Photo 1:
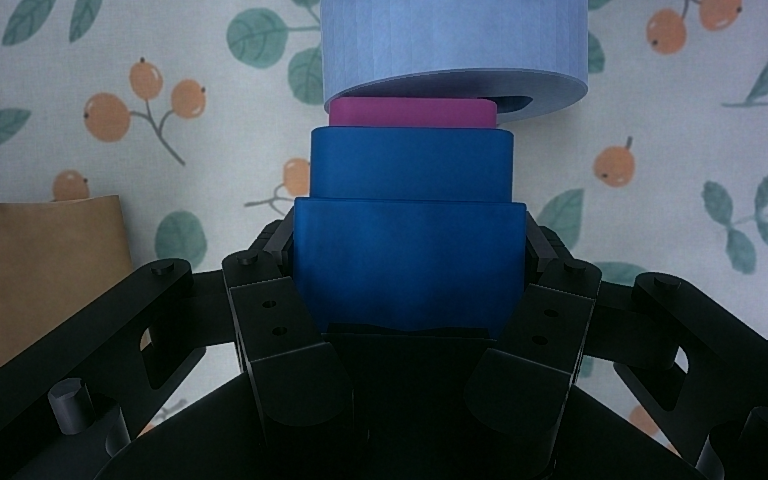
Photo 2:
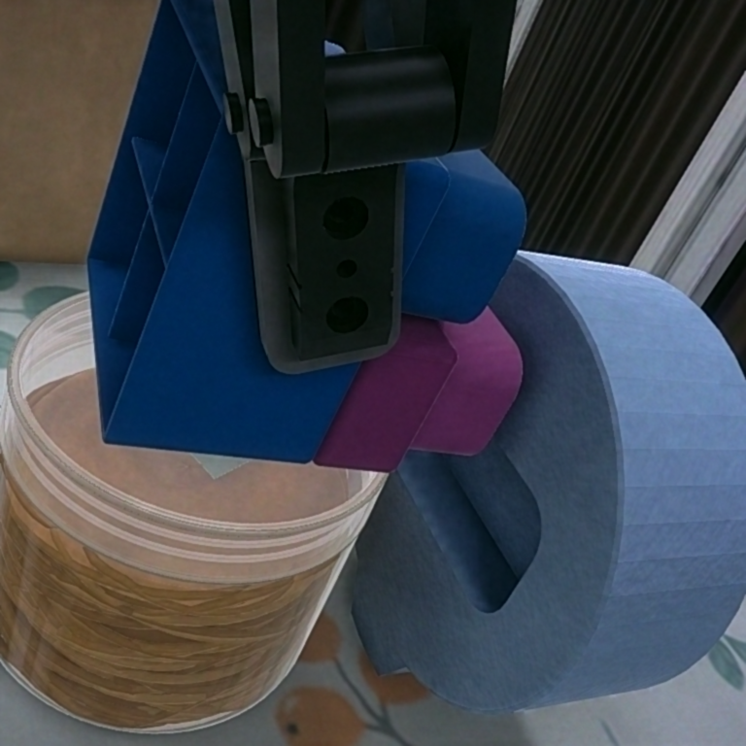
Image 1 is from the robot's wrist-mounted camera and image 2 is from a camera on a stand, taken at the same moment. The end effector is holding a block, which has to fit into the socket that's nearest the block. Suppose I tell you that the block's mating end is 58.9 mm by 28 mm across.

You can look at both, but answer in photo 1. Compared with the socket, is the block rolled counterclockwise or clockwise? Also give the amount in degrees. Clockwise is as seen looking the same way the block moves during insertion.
1 deg counterclockwise
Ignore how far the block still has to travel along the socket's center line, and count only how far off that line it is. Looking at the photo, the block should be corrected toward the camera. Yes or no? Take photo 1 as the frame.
No
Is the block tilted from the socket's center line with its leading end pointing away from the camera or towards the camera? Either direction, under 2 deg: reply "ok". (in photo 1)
away
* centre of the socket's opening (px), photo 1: x=450, y=107
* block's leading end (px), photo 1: x=412, y=108
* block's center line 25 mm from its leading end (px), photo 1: x=409, y=176
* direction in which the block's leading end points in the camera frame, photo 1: [0.03, -1.00, 0.00]
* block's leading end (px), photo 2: x=448, y=338
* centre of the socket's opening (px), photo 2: x=453, y=473
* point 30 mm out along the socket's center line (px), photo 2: x=338, y=474
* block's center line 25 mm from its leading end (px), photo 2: x=351, y=319
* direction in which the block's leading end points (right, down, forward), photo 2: [0.86, 0.15, 0.49]
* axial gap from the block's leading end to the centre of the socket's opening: 5 mm
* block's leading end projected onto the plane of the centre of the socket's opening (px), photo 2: x=466, y=340
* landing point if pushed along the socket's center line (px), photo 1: x=411, y=94
